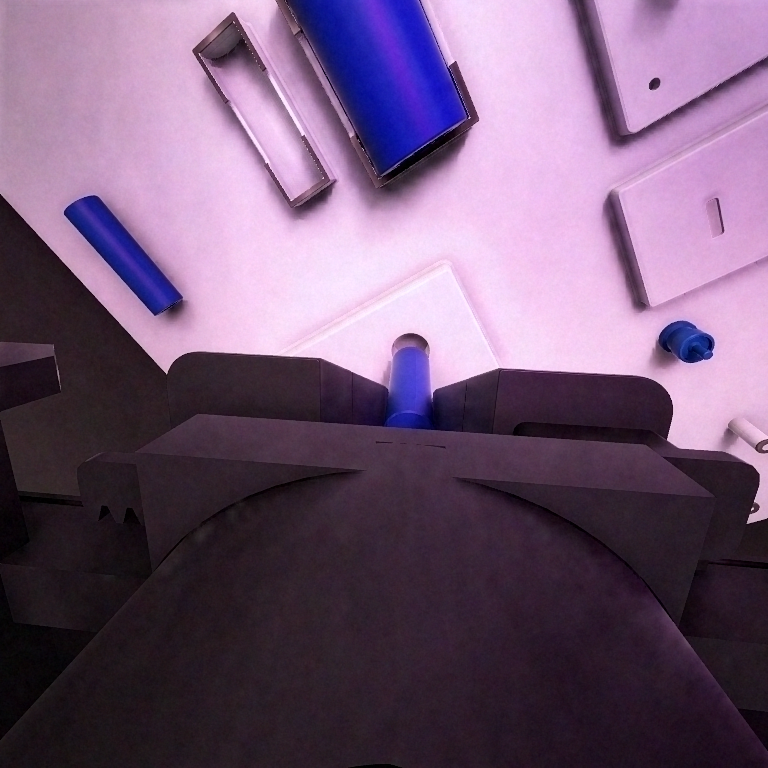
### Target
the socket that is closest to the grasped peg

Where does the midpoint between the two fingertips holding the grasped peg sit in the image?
(413, 401)
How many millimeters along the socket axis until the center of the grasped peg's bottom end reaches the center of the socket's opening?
8.2 mm
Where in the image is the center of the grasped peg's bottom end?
(410, 363)
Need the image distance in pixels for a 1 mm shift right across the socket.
2.3
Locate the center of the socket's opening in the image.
(410, 351)
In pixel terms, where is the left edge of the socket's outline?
(391, 350)
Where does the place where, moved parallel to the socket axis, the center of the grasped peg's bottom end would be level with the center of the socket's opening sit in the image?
(410, 355)
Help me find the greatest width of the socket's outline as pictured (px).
38
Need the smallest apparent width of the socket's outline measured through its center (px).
35
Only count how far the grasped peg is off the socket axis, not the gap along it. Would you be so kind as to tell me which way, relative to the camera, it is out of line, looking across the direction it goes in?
Away from the camera
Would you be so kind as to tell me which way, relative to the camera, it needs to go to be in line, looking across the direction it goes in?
Toward the camera
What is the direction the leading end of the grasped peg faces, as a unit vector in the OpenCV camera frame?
[0.07, -0.49, 0.87]
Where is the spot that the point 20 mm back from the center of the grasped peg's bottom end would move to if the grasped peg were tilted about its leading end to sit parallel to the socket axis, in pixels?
(409, 385)
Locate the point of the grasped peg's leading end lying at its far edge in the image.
(410, 379)
